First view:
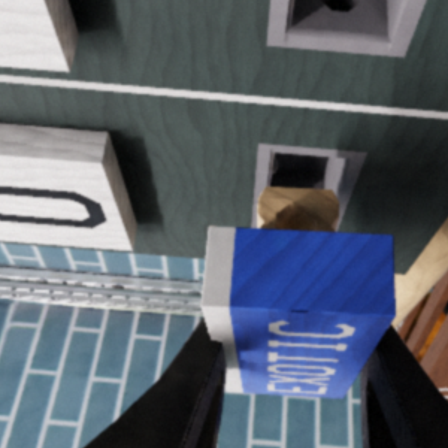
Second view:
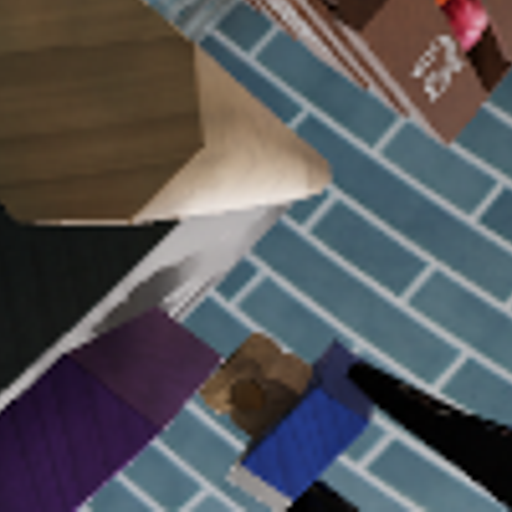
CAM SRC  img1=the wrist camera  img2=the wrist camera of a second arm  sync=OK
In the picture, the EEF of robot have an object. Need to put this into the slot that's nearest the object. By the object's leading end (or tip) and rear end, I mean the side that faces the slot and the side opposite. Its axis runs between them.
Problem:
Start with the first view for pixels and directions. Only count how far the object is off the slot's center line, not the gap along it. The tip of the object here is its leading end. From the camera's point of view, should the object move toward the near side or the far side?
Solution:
Toward the far side.
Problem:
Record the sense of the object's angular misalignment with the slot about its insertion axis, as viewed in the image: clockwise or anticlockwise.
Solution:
anticlockwise
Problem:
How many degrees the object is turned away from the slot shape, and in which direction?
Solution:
3° counterclockwise
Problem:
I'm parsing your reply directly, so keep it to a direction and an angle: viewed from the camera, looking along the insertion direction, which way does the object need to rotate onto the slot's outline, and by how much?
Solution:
clockwise 3°
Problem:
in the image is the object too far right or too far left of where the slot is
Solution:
too far left
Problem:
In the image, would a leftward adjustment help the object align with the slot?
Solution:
No
